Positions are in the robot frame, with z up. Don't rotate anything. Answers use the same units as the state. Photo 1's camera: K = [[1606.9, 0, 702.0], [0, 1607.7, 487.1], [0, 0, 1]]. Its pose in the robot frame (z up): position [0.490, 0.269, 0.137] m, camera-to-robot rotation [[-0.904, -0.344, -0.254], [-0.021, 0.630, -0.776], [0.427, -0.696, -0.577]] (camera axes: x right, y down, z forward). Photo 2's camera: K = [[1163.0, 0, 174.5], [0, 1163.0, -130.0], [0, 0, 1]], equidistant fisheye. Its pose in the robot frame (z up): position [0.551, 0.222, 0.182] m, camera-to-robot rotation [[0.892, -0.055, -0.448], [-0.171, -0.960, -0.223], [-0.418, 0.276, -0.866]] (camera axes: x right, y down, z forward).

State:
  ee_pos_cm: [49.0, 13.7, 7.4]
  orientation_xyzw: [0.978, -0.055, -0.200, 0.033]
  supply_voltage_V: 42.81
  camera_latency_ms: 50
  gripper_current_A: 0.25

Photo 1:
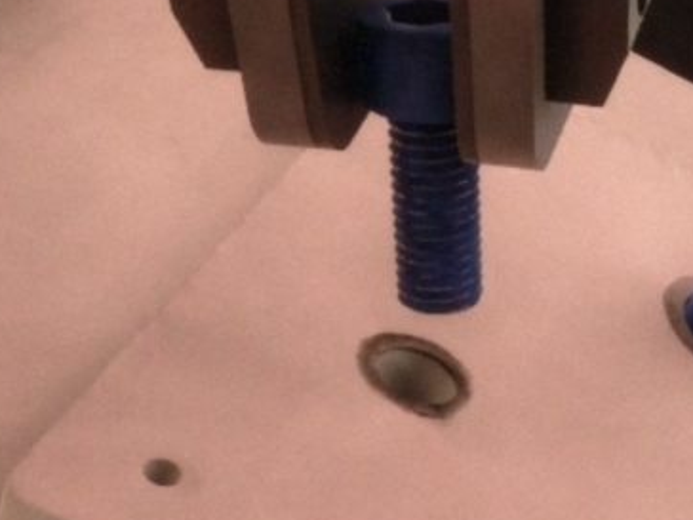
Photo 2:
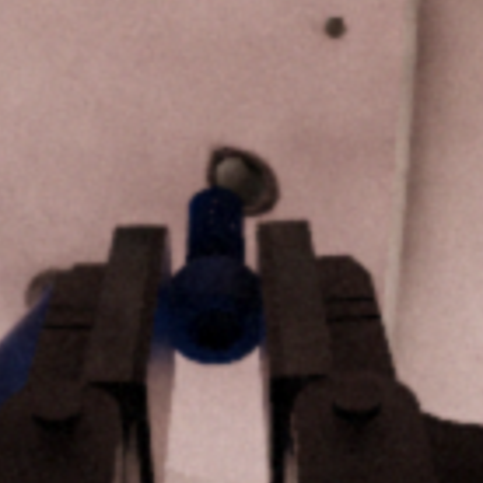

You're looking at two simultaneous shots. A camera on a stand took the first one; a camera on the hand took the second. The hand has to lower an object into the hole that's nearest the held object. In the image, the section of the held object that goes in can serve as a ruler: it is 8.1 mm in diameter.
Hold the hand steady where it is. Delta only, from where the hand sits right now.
[0.0, 0.0, 0.0]

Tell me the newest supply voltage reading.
42.81 V
